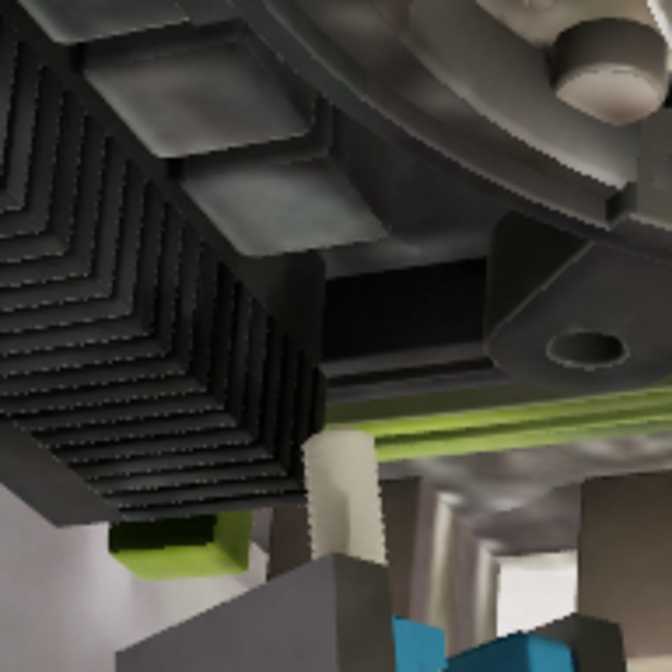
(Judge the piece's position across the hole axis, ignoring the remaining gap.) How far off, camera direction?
8.5 mm too close to the camera.
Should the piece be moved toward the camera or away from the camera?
away from the camera
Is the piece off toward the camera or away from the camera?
toward the camera
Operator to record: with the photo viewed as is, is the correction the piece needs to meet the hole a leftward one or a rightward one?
Rightward
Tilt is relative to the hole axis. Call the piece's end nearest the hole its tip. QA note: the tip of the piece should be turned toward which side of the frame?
Right
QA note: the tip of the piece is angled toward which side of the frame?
Left
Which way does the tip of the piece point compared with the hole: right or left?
Left
